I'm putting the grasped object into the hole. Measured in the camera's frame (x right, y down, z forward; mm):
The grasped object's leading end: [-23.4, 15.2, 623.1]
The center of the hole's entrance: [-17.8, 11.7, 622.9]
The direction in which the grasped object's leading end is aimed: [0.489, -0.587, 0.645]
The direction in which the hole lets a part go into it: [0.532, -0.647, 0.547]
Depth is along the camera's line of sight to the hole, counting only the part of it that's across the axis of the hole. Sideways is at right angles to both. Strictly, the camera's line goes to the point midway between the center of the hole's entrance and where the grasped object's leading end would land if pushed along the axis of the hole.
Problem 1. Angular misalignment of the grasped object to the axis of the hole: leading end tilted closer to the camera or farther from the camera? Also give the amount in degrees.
7 degrees farther
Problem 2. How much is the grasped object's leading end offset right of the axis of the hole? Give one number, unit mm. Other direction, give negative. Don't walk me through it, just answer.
-2
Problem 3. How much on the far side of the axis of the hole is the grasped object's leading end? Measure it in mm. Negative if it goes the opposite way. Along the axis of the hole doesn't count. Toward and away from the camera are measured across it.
4
